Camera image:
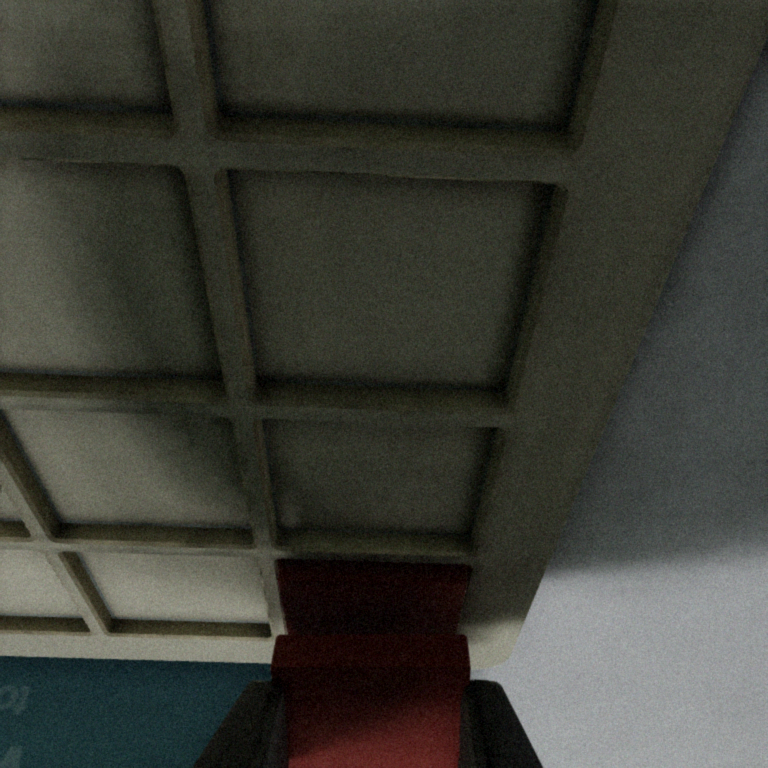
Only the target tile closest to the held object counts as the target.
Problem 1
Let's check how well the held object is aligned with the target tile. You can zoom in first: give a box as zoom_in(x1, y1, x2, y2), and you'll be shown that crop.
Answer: zoom_in(130, 358, 540, 768)
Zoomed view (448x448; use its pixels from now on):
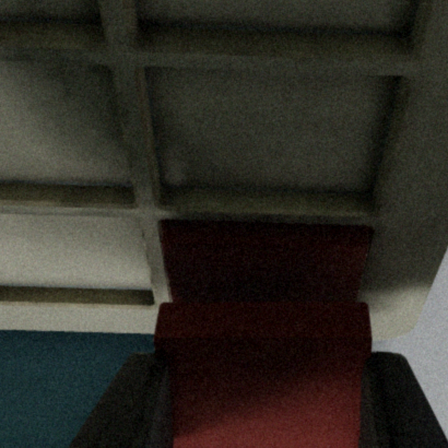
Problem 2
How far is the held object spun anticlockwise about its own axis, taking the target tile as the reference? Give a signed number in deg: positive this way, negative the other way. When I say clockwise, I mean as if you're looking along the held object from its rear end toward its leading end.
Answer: +2
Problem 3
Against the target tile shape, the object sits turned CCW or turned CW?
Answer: CCW
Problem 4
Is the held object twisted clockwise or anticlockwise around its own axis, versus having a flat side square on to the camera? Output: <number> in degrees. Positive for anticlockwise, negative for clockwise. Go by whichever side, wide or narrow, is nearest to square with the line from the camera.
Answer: +2
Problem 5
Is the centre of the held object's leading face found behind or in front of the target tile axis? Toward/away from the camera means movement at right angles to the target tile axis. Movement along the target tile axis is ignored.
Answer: Behind
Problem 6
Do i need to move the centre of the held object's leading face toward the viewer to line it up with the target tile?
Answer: Yes
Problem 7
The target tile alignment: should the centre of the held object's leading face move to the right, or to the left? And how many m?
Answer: 0.0004 m left
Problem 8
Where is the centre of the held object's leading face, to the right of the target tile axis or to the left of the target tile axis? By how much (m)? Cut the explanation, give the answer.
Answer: 0.0004 m right
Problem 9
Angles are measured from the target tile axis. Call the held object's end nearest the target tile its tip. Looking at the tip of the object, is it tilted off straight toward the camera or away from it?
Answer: Away
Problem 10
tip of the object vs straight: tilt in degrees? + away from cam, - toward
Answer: +19°
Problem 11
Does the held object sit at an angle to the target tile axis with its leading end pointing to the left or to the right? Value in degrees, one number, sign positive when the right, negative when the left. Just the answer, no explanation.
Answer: 0
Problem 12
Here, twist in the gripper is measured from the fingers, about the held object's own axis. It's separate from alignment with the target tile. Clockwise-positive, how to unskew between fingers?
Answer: +2°
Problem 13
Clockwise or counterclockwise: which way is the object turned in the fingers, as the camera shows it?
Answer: counterclockwise
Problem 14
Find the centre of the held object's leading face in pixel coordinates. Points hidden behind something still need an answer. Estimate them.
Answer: (265, 371)
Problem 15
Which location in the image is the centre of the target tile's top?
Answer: (264, 290)
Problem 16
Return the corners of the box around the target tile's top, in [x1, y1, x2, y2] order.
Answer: [159, 242, 370, 330]
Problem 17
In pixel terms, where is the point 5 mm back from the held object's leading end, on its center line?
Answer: (264, 406)
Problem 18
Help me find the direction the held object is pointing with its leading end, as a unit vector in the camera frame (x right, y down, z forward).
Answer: [0.01, -0.48, 0.88]
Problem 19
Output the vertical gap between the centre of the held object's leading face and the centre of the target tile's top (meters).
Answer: 0.0091
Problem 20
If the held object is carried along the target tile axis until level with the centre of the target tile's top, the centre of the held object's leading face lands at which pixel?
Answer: (267, 301)
